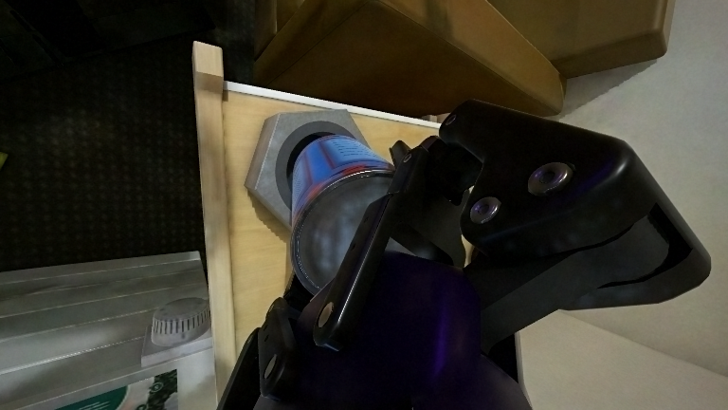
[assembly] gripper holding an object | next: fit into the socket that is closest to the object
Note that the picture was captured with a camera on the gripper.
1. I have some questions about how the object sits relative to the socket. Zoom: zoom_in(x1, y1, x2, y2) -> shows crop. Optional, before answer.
zoom_in(240, 30, 510, 300)
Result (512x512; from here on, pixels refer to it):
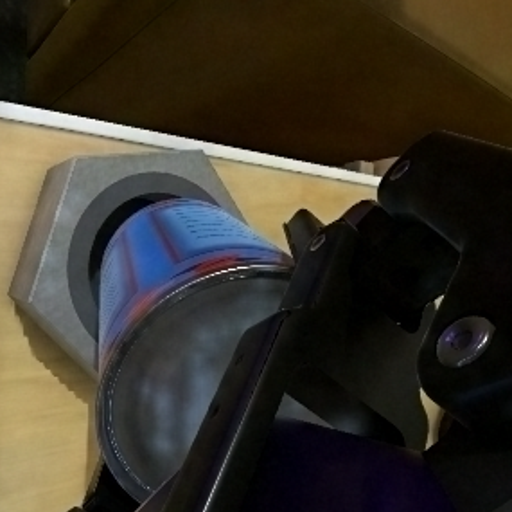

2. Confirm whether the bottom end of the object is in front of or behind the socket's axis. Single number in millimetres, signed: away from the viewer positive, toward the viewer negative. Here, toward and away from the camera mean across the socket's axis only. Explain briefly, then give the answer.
Leading end at (182, 280), socket at (164, 272)
Gap along the axis ≈ 26.1 mm
Pushed straight in, it lands at (156, 277)
Its miss has a component of 7.4 px toward the viewer
Scale that way ≈ 1.76 px/mm
Offset = 7.4 / 1.76 = 4.2 mm
Answer: -4.2

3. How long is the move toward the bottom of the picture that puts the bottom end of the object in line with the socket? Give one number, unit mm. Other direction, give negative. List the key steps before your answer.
Leading end at (182, 280), socket at (164, 272)
Gap along the axis ≈ 26.1 mm
Pushed straight in, it lands at (156, 277)
Its miss has a component of 5.2 px toward the bottom of the picture
Scale that way ≈ 1.97 px/mm
Offset = 5.2 / 1.97 = 2.6 mm
Answer: -2.6

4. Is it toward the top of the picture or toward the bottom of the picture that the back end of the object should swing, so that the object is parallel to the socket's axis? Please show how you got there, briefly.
Leading end at (182, 280)
50 mm back along its center line: (203, 319)
If it were straight, that would be at (248, 287)
The difference has a component of 35.7 px toward the bottom of the picture
At about 2.67 px/mm, that's 35.7 / 2.67 = 13.4 mm
Its back end leans asin(13.4 / 50) = 16° that way, so its leading end points toward the top of the picture
Answer: Up

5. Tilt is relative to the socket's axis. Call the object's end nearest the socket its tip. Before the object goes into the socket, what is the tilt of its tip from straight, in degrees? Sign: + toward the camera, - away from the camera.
-20°

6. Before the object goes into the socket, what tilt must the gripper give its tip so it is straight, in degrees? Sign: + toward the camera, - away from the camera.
+20°
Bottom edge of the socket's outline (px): (158, 349)
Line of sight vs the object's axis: 19°
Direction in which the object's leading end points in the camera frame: [-0.25, -0.39, 0.89]
